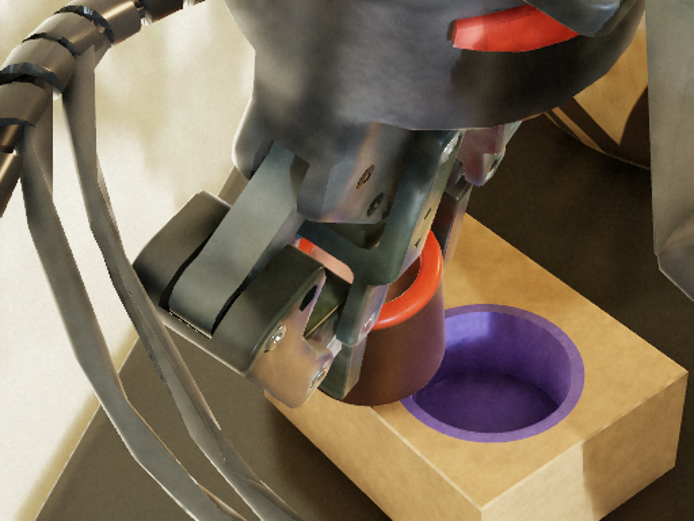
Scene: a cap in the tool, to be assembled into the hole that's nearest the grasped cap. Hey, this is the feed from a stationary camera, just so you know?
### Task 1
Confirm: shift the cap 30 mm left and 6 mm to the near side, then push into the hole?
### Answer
Not yet. That move goes the wrong way. Swing the cap's upper end 13° to the far side, pivoting on its leading end. Shift the cap 30 mm right and 6 mm to the near side. Then guide it straight in.
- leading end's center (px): x=370, y=342
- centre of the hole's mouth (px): x=486, y=369
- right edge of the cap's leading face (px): x=445, y=340
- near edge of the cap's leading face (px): x=370, y=407
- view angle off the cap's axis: 33°
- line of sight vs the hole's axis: 45°
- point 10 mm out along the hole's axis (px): x=487, y=341
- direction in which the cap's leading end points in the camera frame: [0.07, 0.59, 0.80]
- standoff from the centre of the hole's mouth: 5 mm
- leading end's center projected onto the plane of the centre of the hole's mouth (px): x=371, y=356
